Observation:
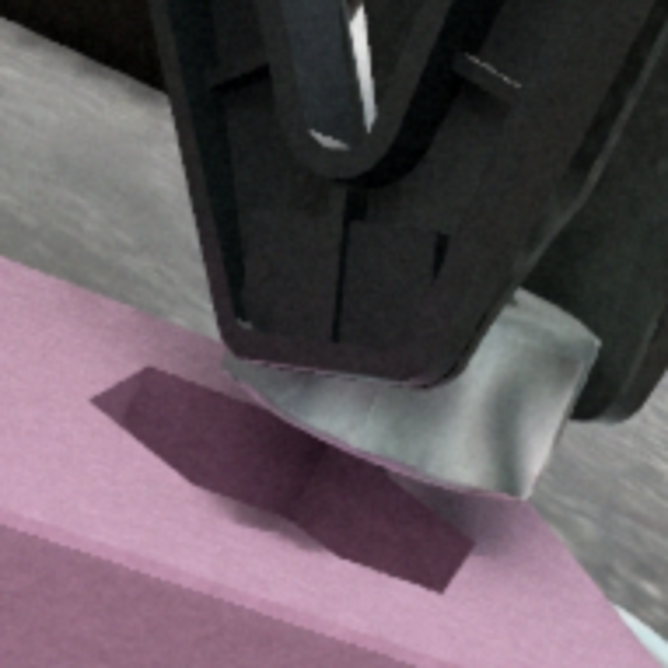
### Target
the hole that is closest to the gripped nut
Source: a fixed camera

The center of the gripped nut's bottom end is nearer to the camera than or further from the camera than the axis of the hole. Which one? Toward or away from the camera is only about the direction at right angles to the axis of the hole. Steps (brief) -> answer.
Leading end at x=382, y=433, hole at x=289, y=474
Gap along the axis ≈ 2.7 mm
Pushed straight in, it lands at x=361, y=473
Its miss has a component of 33.5 px further from the camera
Scale that way ≈ 4.47 px/mm
Offset = 33.5 / 4.47 = 7.5 mm
Answer: Further

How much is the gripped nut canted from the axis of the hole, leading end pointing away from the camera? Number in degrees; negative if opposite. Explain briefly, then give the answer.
Leading end at x=382, y=433
10 mm back along its center line: x=447, y=275
If it were straight, that would be at x=459, y=282
The difference has a component of 1.4 px further from the camera
At about 3.05 px/mm, that's 1.4 / 3.05 = 0.5 mm
Its back end leans asin(0.5 / 10) = 3° that way, so its leading end points nearer to the camera
Answer: -3

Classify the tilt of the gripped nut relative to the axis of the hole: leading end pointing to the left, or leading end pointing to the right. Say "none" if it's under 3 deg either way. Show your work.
Leading end at x=382, y=433
10 mm back along its center line: x=447, y=275
If it were straight, that would be at x=459, y=282
The difference has a component of 14.3 px to the left
At about 17.42 px/mm, that's 14.3 / 17.42 = 0.8 mm
Its back end leans asin(0.8 / 10) = 5° that way, so its leading end points to the right
Answer: Right

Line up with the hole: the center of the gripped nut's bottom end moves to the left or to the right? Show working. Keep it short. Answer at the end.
Leading end at x=382, y=433, hole at x=289, y=474
Gap along the axis ≈ 2.7 mm
Pushed straight in, it lands at x=361, y=473
Its miss has a component of 64.2 px to the right
Scale that way ≈ 17.4 px/mm
Offset = 64.2 / 17.4 = 3.7 mm
Answer: Left
